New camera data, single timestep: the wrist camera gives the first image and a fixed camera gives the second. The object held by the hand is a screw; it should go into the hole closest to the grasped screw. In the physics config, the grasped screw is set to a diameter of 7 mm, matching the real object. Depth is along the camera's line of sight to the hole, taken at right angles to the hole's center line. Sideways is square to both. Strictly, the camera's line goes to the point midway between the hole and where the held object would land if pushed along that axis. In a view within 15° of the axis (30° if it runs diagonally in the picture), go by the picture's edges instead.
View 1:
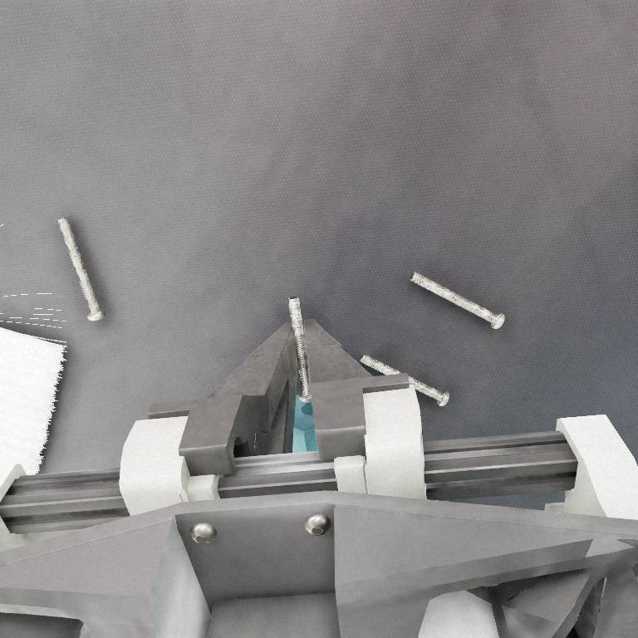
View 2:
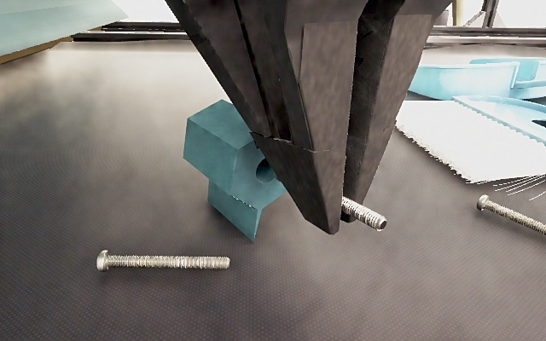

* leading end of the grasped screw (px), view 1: (308, 399)
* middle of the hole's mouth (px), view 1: (313, 408)
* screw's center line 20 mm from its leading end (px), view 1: (301, 353)
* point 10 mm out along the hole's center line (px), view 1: (310, 385)
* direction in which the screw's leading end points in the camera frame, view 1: [0.12, 0.90, 0.41]
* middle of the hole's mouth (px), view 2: (267, 169)
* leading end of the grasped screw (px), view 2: (279, 170)
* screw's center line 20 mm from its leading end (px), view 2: (321, 191)
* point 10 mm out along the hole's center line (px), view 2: (285, 181)
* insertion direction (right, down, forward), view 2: [-0.61, -0.38, 0.70]
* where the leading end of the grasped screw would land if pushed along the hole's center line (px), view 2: (270, 164)
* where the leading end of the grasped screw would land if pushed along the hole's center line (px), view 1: (310, 410)
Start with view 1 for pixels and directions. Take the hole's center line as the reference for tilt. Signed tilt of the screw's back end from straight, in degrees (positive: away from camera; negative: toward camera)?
-3°
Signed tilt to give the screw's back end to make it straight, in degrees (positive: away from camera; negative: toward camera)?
+3°
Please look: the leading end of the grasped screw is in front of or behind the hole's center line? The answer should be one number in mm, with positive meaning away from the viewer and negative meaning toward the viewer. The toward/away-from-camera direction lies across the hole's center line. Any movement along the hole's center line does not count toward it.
-1.5
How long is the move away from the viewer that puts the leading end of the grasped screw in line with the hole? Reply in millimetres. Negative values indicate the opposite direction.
1.5
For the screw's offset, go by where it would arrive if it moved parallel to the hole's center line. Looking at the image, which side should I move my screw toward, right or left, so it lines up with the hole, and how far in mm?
Right, 1.5 mm
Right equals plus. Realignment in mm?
1.5 mm
